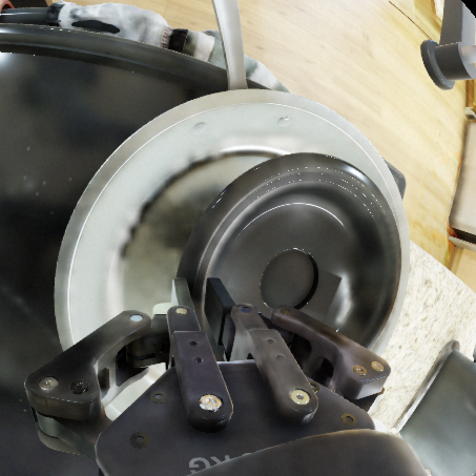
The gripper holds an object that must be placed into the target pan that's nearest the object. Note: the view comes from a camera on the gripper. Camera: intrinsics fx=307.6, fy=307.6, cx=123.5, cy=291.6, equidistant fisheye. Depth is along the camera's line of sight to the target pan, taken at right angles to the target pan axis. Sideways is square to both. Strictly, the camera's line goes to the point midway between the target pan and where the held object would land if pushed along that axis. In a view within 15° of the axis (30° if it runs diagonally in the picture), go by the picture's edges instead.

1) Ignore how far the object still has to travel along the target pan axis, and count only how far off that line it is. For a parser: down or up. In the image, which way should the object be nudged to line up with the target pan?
down

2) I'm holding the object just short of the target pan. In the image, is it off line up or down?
up
